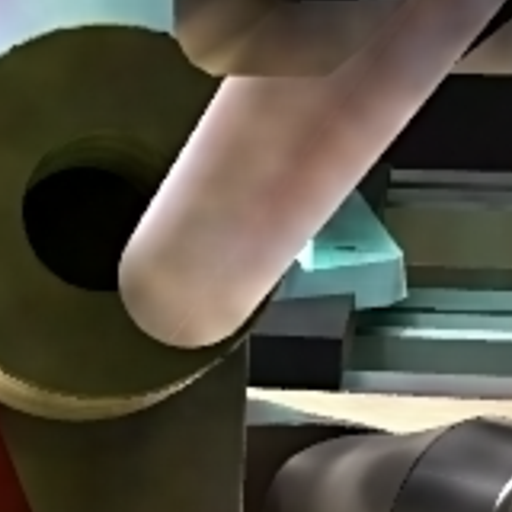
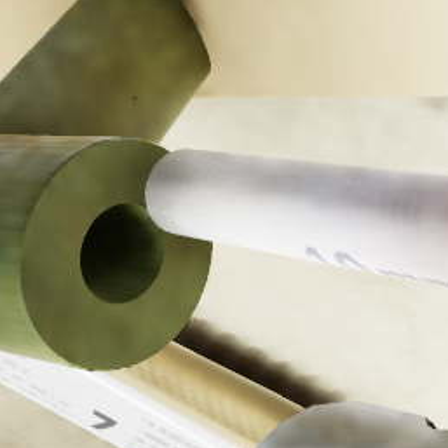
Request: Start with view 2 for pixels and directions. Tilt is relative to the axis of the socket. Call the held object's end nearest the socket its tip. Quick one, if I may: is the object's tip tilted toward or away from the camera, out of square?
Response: Away
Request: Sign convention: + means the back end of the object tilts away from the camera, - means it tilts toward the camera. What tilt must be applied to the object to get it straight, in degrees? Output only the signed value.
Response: +6
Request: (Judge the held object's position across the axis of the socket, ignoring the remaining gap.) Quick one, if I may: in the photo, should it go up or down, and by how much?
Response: Down, 7 mm
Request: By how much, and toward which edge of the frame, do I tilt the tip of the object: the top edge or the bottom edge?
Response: 3° toward the bottom edge
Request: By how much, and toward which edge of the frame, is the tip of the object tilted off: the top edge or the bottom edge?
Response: 3° toward the top edge
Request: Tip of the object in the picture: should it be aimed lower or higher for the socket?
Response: lower
